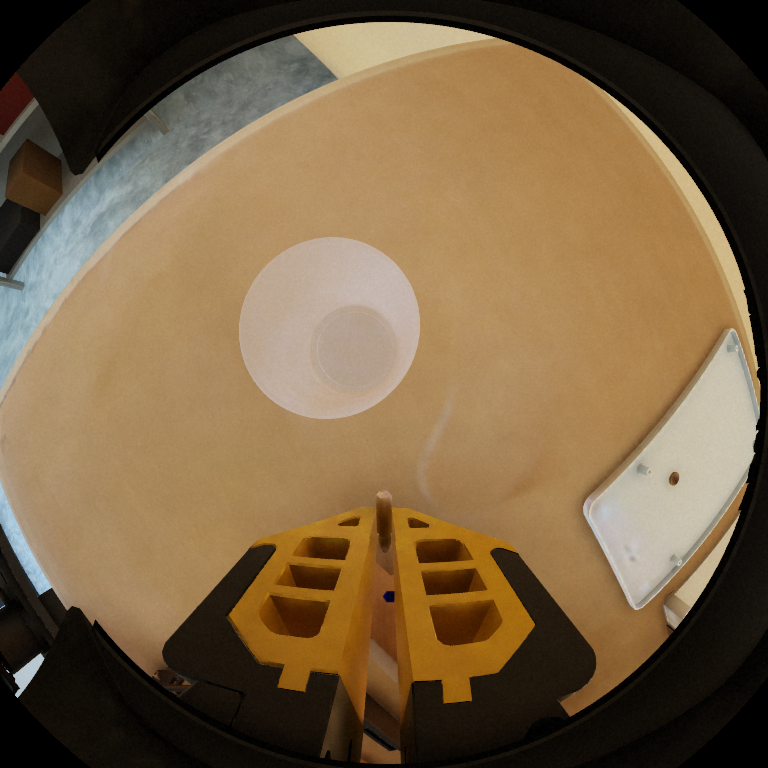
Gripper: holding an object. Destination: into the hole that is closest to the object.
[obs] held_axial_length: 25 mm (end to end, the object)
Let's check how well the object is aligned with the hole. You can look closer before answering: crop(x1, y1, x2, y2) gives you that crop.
crop(320, 470, 480, 630)
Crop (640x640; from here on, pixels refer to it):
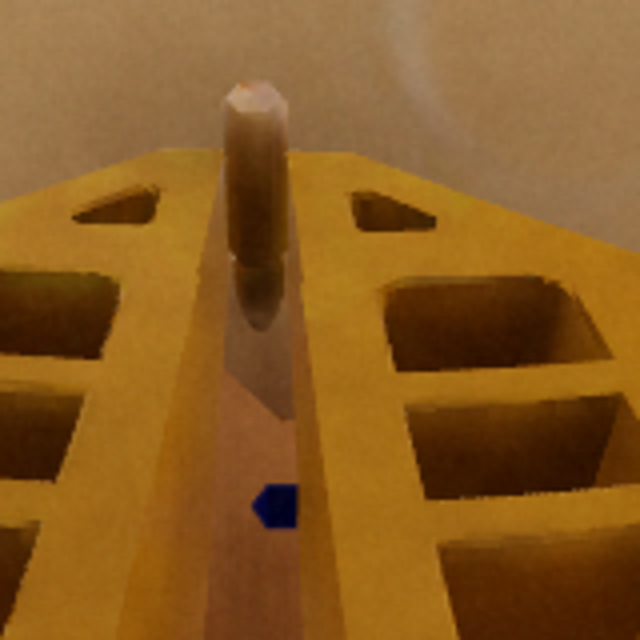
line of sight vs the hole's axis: 31 deg
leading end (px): x=260, y=324
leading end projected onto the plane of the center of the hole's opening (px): x=260, y=479
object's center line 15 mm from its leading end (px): x=256, y=199
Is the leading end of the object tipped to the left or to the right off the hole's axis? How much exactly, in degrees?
1 deg right
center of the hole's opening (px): x=283, y=506
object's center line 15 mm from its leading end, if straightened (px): x=261, y=196
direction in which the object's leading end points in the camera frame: [0.02, 0.92, 0.40]
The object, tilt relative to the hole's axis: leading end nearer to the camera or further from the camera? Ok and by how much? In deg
1 deg further
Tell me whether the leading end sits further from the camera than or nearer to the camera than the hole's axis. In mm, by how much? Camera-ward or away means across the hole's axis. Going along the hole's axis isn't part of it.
3.0 mm further
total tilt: 2 deg
